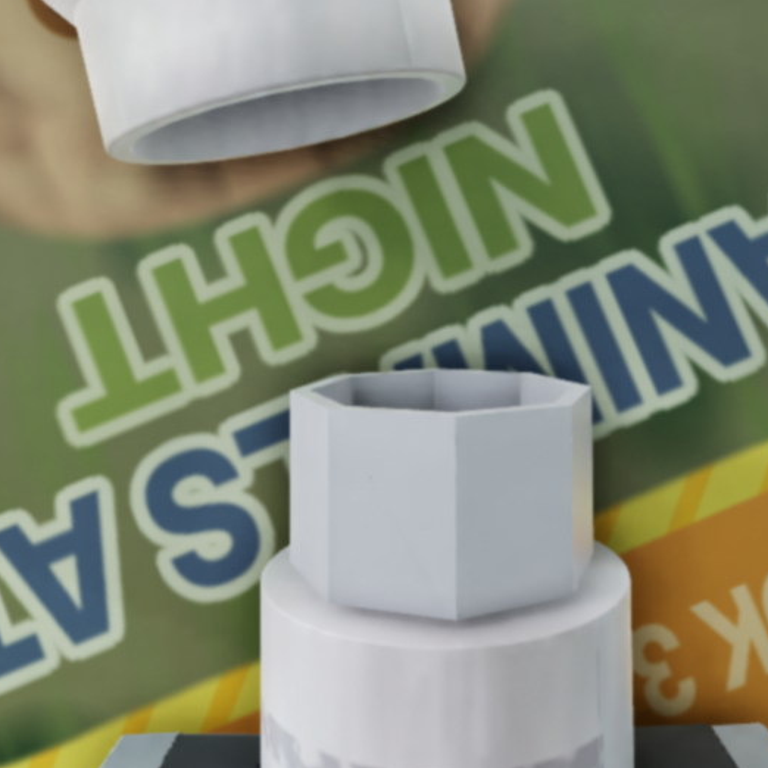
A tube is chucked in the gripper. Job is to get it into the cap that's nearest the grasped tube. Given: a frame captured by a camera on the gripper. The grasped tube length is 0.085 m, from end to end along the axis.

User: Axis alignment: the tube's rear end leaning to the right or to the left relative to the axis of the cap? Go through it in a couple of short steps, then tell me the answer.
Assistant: Leading end at (442, 387)
20 mm back along its center line: (445, 643)
If it were straight, that would be at (497, 635)
The difference has a component of 53.1 px to the left
At about 12.7 px/mm, that's 53.1 / 12.7 = 4.2 mm
Its rear end leans asin(4.2 / 20) = 12° that way, so its leading end points to the right
Final answer: Left

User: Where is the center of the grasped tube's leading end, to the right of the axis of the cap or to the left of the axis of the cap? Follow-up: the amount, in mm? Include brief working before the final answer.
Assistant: Leading end at (442, 387), cap at (293, 123)
Gap along the axis ≈ 23.3 mm
Pushed straight in, it lands at (379, 103)
Its miss has a component of 88.2 px to the right
Scale that way ≈ 12.45 px/mm
Offset = 88.2 / 12.45 = 7.1 mm
Final answer: Right, 7.1 mm
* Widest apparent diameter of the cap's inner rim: 320 px
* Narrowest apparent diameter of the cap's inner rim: 55 px
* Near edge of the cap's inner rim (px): (276, 92)
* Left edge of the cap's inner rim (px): (135, 156)
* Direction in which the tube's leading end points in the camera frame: [-0.01, -1.00, 0.04]
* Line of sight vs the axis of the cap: 80°
